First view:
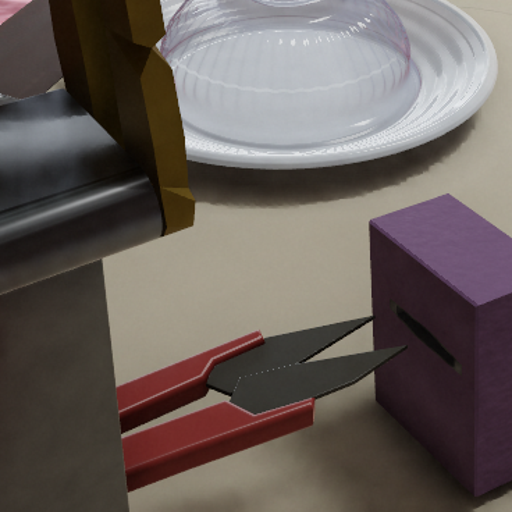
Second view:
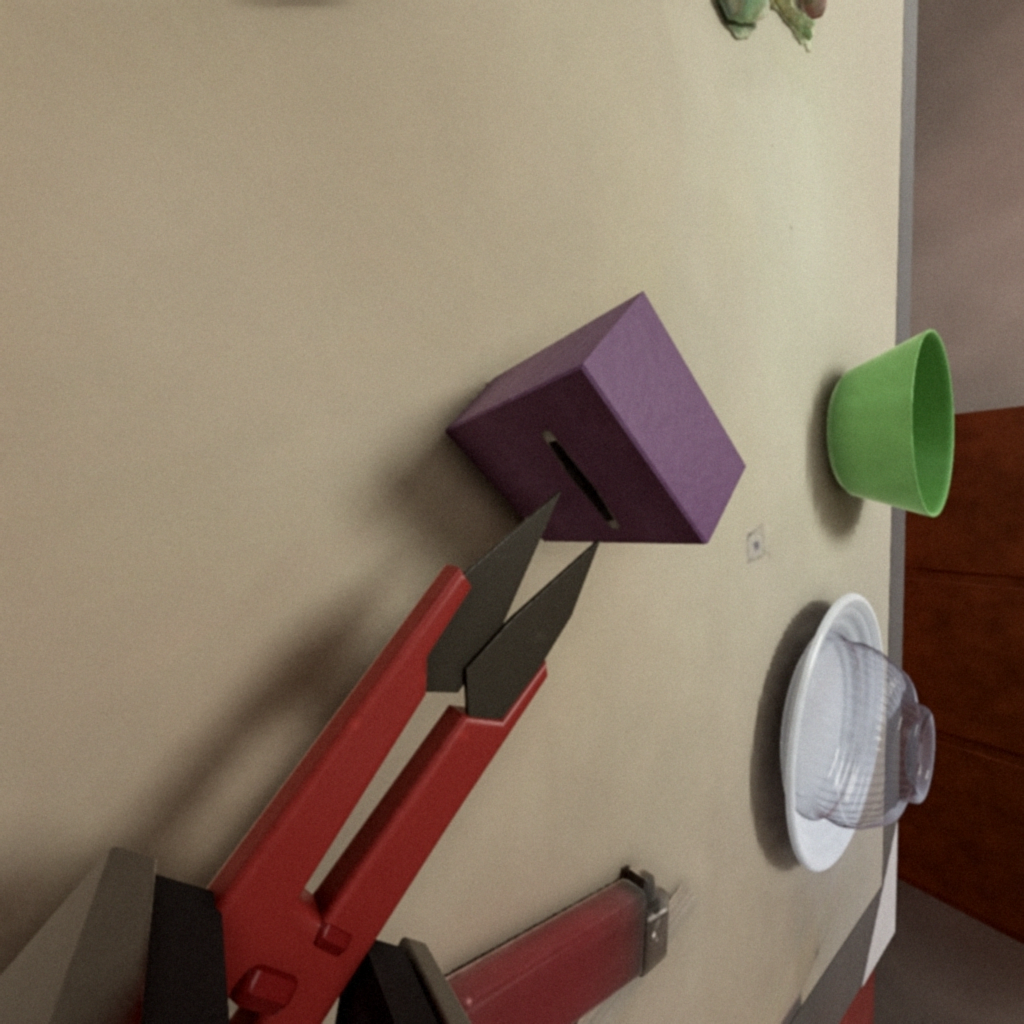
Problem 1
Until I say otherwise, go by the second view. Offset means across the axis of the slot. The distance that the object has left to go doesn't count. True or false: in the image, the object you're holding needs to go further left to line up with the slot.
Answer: True
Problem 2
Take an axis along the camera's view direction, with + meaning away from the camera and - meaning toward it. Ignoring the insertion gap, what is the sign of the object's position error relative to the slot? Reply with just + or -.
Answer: -
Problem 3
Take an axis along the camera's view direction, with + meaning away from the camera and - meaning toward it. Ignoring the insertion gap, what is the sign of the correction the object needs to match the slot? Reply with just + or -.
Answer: +
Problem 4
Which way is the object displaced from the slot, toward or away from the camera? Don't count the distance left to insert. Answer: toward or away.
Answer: toward
